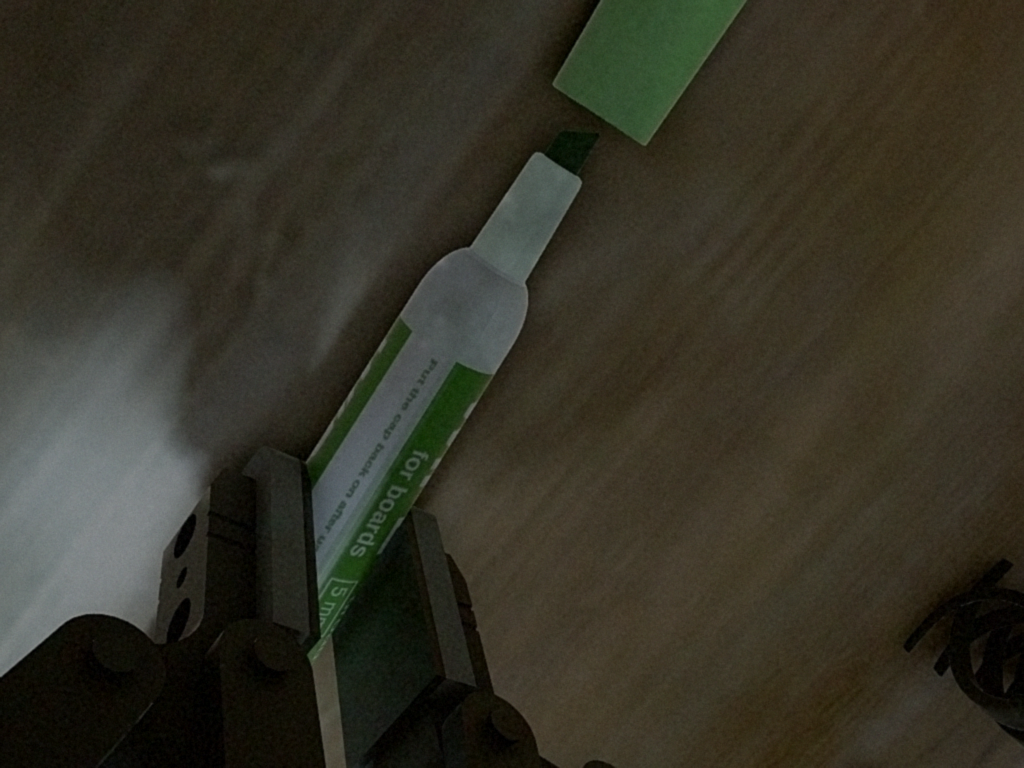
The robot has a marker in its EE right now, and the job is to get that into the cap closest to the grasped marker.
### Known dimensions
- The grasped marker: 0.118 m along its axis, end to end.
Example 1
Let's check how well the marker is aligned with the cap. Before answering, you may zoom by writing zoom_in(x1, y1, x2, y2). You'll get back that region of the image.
zoom_in(450, 40, 770, 360)
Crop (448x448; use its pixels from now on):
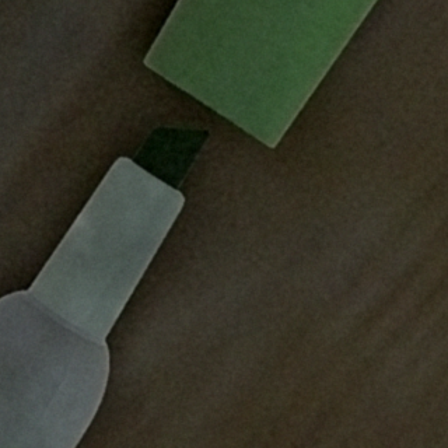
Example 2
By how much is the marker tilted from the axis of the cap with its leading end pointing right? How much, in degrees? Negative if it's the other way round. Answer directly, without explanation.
0
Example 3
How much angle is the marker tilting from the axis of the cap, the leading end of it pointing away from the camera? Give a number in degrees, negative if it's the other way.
1
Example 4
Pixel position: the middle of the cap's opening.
(208, 106)
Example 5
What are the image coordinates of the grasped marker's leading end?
(197, 123)
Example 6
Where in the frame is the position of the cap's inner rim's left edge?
(151, 68)
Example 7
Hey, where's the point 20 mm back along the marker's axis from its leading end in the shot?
(89, 294)
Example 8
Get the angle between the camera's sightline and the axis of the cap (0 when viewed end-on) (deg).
90°
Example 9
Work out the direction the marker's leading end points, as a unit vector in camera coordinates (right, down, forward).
[0.53, -0.82, -0.22]
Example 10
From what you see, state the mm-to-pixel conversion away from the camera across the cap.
0.0
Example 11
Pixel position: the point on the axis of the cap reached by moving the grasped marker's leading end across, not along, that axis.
(197, 123)
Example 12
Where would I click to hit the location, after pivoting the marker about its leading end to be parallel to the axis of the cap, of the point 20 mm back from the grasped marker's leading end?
(89, 293)
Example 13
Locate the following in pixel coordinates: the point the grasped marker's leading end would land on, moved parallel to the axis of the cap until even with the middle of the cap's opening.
(208, 106)
